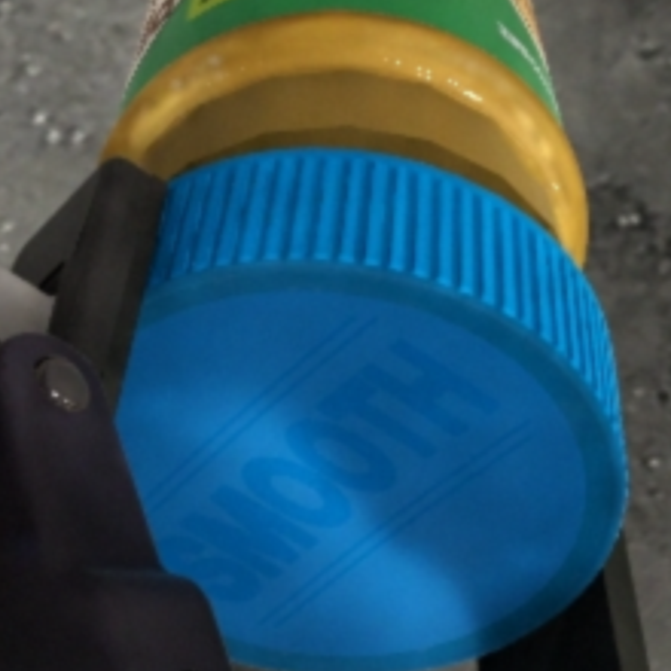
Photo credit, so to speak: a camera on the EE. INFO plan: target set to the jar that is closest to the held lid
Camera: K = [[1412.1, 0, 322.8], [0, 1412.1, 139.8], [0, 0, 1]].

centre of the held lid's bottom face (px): (332, 372)
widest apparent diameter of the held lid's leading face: 552 px
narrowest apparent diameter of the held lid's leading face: 404 px
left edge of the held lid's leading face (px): (61, 356)
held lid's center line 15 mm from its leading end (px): (323, 459)
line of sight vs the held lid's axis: 43.9°
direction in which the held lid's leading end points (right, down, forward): [0.08, -0.56, 0.82]
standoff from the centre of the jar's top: 7.2 mm

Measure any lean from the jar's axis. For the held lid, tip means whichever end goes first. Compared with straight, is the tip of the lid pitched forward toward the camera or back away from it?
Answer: The tip is pitched forward toward the camera.

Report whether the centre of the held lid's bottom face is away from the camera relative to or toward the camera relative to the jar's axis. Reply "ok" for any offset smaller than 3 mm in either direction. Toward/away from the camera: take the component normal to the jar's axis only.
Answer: ok

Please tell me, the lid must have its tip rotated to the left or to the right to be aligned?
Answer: To the left.
